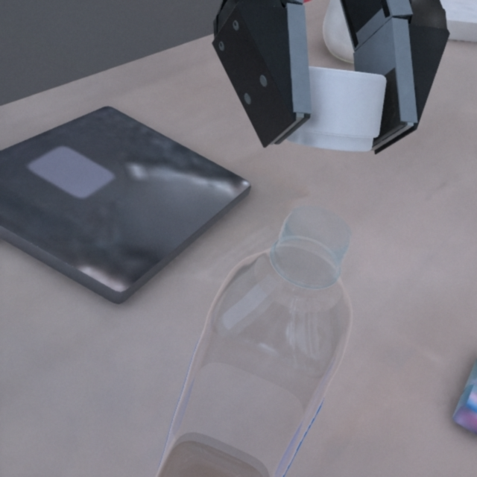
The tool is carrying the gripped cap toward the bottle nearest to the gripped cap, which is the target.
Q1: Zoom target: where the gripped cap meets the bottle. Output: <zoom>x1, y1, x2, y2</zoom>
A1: <zoom>150, 60, 410, 320</zoom>
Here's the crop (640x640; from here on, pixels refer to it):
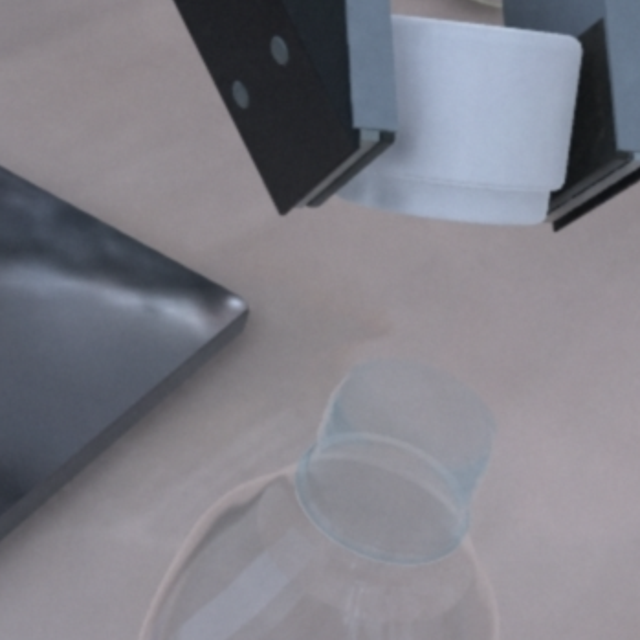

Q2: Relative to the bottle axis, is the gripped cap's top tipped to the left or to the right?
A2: Left

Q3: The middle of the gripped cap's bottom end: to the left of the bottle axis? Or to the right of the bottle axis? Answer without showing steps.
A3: Left

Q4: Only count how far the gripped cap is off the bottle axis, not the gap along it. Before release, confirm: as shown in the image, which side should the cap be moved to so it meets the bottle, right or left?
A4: Right

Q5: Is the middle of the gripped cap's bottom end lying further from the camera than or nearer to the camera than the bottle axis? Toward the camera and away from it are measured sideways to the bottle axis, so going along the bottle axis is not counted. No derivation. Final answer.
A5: Nearer

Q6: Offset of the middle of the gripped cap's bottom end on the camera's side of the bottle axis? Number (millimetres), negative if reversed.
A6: 6.3

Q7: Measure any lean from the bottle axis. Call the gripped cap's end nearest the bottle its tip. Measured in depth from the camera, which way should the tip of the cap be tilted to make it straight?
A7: Away from the camera

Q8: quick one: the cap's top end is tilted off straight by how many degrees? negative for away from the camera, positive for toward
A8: -23°

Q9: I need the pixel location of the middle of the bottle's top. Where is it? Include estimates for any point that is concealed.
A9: (414, 421)

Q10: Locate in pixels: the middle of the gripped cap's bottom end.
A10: (439, 206)

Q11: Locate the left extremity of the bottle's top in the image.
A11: (333, 389)

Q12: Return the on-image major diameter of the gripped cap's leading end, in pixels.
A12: 213 px

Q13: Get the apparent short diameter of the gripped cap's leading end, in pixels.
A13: 24 px

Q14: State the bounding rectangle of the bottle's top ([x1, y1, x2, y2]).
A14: [330, 365, 496, 481]

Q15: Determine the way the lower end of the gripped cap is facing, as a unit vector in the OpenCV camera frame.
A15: [-0.11, 0.96, 0.25]

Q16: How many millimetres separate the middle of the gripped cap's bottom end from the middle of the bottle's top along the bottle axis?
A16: 40.3 mm

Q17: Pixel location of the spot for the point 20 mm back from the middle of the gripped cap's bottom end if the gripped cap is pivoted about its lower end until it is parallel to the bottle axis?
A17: (487, 80)

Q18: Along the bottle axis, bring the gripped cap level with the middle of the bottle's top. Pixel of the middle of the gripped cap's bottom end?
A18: (354, 424)
